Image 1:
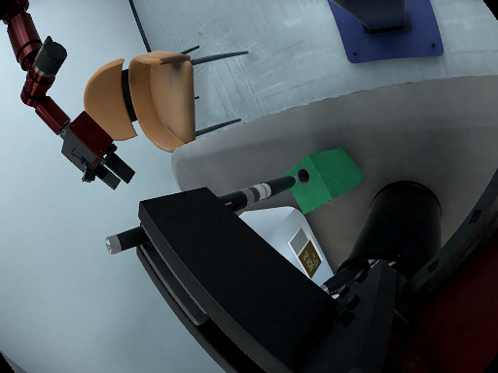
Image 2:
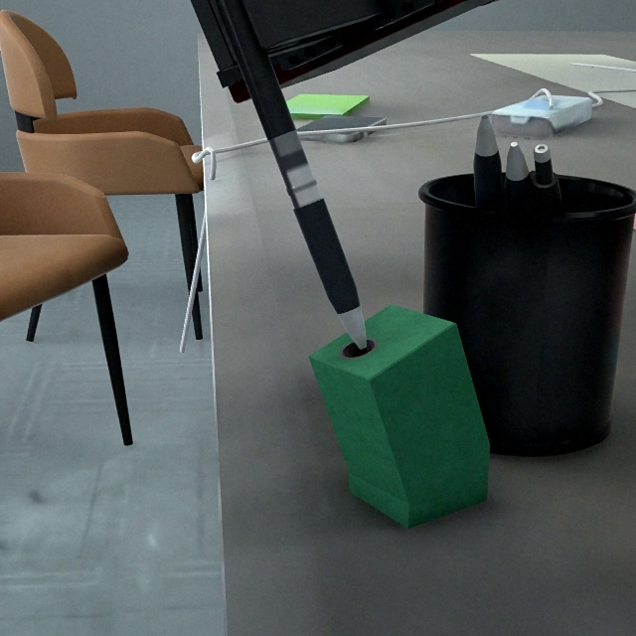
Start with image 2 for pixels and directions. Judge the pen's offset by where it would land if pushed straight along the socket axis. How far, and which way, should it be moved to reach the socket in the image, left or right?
2 mm left

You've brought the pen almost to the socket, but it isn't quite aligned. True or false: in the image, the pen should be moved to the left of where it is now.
True

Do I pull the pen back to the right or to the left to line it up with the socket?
left

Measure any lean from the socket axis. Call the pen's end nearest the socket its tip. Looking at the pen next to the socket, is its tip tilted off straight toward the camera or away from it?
Its tip is tilted off toward the camera.

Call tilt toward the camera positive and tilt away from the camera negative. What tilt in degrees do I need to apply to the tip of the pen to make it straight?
-17°

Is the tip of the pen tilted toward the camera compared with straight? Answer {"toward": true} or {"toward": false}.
{"toward": true}

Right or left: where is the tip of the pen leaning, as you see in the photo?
right

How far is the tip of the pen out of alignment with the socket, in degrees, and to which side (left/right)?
3 degrees, right

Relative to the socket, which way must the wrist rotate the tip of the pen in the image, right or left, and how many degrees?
Left, 3 degrees

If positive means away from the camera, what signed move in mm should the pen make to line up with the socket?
+5 mm
